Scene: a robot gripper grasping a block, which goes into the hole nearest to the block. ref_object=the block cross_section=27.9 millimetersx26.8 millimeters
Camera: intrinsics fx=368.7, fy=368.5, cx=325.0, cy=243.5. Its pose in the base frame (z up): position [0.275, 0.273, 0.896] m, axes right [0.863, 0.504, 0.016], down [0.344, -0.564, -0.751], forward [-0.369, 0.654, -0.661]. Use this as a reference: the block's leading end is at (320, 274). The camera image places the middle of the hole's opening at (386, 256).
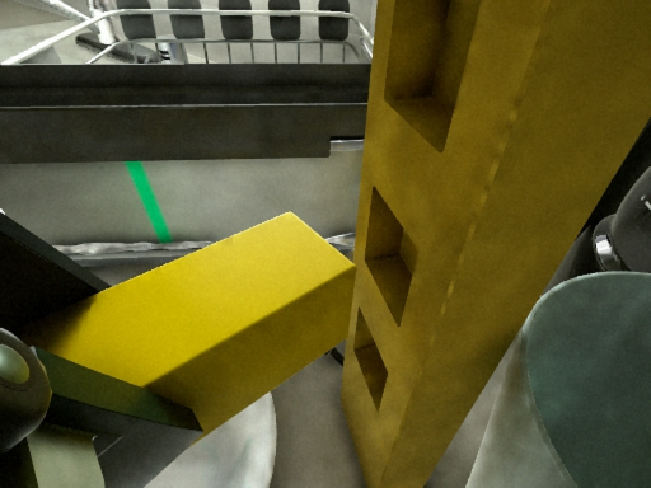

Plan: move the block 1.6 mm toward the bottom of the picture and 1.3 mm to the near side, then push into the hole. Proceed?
No. That move goes the wrong way. Tilt the block's back end 16 deg toward the top of the picture and 17 deg to the far side, pivoting on its leading end. Move the block 1.6 mm toward the top of the picture and 1.3 mm to the near side. Then guide it straight in.
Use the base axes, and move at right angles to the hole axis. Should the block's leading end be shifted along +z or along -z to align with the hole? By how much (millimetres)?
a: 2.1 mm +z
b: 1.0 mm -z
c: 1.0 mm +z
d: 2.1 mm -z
a
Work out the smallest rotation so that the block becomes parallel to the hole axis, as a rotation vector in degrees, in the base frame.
[1, -1, -23]
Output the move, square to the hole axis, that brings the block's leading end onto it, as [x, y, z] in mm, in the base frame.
[-0.2, 0.2, 2.1]
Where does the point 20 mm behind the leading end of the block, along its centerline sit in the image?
(256, 310)
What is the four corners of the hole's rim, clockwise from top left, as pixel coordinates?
(373, 184), (418, 250), (399, 329), (364, 260)
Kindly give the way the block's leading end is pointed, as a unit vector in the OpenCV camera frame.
[0.78, -0.39, 0.49]
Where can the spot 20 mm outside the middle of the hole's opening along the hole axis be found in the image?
(316, 269)
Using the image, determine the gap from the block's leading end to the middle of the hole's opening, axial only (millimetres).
18.8
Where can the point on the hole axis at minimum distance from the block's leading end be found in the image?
(320, 268)
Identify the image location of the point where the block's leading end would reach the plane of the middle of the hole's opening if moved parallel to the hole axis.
(385, 262)
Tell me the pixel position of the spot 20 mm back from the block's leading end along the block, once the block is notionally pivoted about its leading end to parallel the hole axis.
(245, 288)
